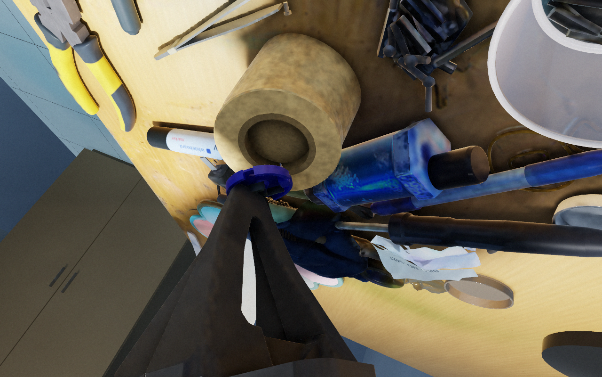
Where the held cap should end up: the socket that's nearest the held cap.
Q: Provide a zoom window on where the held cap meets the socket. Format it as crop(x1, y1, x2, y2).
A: crop(190, 100, 360, 270)
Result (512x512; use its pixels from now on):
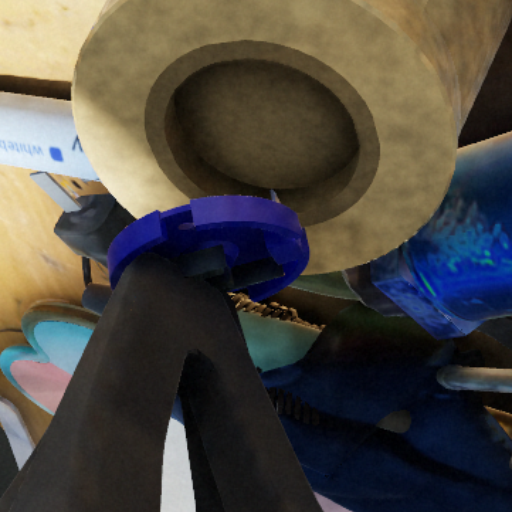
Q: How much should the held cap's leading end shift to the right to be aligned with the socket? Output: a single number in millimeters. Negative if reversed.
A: 5
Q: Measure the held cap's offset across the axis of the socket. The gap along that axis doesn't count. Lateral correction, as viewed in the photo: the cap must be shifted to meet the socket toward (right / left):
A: Right
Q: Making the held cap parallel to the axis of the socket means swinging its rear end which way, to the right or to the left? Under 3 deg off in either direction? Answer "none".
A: Left
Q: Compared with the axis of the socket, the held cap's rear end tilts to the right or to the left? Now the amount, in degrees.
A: Right, 24.2 deg
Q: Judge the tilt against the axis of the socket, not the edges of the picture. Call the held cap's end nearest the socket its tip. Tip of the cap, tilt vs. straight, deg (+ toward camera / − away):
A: 12.5°
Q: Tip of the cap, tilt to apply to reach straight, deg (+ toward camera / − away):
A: -12.5°
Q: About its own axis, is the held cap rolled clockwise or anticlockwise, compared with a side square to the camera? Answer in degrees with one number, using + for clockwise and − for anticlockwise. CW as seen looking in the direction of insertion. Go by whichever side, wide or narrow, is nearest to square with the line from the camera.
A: -13.8
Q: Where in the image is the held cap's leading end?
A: (201, 216)
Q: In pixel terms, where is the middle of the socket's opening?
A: (261, 141)
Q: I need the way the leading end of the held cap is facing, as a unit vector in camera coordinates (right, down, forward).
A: [-0.21, -0.88, 0.43]
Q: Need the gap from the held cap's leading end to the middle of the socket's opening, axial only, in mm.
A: 17 mm
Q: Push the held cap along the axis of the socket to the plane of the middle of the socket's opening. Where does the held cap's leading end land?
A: (227, 137)
